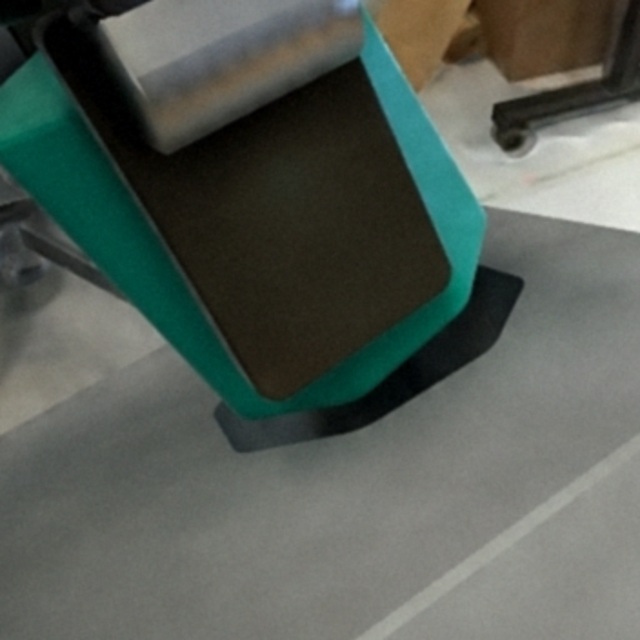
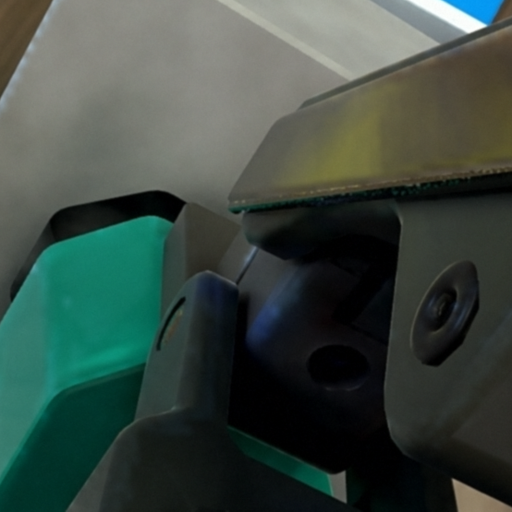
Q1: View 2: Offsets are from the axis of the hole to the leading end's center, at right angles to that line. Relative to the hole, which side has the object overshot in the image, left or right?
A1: Left
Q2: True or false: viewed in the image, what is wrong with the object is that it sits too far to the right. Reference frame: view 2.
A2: False
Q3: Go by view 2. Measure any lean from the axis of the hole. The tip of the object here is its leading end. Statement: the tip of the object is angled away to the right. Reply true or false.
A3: false
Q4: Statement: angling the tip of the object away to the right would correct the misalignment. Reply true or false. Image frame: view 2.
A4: true
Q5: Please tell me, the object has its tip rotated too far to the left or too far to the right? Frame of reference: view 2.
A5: Too far to the left.
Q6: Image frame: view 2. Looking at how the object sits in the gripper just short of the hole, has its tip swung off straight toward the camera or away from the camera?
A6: Its tip has swung 10° away from the camera.
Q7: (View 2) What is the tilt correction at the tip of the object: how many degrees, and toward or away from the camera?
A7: 10° toward the camera
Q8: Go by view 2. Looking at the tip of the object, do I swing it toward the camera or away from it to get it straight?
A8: Toward
